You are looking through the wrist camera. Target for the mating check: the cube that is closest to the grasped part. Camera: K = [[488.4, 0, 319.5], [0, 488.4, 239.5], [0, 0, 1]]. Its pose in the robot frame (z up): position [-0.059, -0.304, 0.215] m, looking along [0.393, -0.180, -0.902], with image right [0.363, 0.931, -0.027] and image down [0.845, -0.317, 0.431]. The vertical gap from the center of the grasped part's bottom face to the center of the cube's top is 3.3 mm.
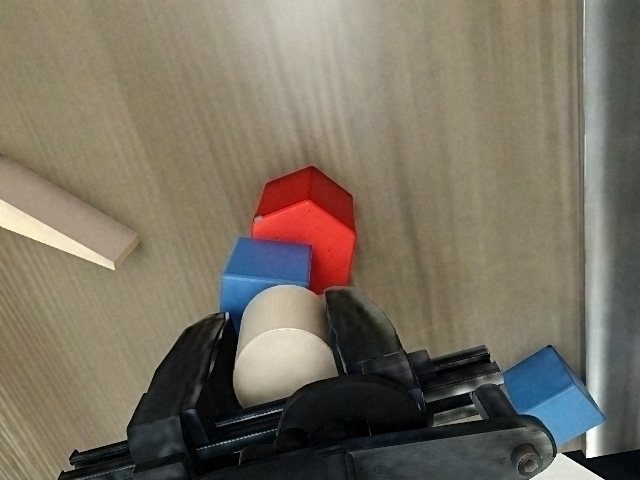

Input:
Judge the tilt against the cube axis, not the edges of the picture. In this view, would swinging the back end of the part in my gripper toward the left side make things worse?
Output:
No
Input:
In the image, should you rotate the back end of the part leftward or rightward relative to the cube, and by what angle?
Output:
Leftward, 4°
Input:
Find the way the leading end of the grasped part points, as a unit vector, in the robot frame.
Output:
[0.09, -0.13, -0.99]
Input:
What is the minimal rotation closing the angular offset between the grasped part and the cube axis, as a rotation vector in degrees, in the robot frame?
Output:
[7, 5, 0]
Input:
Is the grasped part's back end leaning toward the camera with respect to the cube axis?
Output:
yes
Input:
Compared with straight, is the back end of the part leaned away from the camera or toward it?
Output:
Toward the camera
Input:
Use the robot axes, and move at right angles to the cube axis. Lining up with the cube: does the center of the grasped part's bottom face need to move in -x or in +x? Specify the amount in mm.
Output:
-x, 3.5 mm
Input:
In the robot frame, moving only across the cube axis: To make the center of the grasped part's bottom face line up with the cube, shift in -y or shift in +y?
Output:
-y
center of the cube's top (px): [261, 319]
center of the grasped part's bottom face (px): [285, 326]
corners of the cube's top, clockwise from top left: [220, 273], [309, 284], [298, 361], [216, 351]
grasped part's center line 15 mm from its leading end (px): [285, 351]
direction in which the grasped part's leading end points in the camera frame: [-0.06, -0.31, 0.95]
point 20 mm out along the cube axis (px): [251, 359]
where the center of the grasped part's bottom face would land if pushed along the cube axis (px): [286, 321]
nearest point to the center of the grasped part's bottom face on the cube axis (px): [259, 325]
